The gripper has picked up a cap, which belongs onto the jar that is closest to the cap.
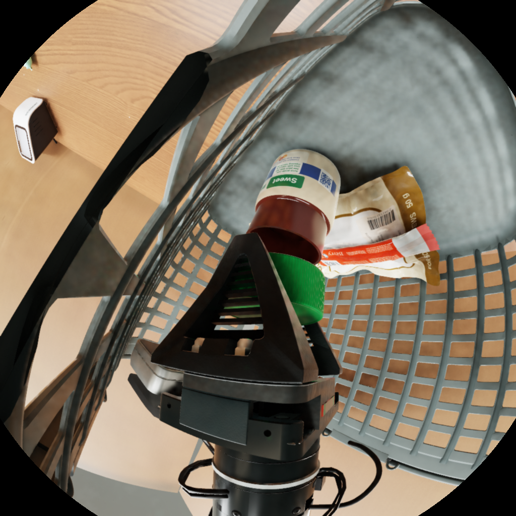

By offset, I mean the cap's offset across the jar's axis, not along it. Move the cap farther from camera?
Yes
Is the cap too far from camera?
No
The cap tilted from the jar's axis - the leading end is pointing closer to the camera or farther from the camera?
Farther
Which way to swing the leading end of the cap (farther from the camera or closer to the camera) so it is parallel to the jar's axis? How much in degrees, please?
Closer, 8°
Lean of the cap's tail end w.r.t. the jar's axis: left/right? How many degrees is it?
Right, 12°
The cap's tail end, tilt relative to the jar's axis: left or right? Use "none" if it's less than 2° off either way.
Right
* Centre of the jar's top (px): [282, 249]
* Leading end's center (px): [273, 278]
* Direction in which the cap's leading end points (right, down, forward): [0.14, -0.86, 0.48]
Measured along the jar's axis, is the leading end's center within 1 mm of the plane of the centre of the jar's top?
No
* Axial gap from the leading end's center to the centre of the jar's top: 26.1 mm
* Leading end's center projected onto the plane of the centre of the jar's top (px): [285, 245]
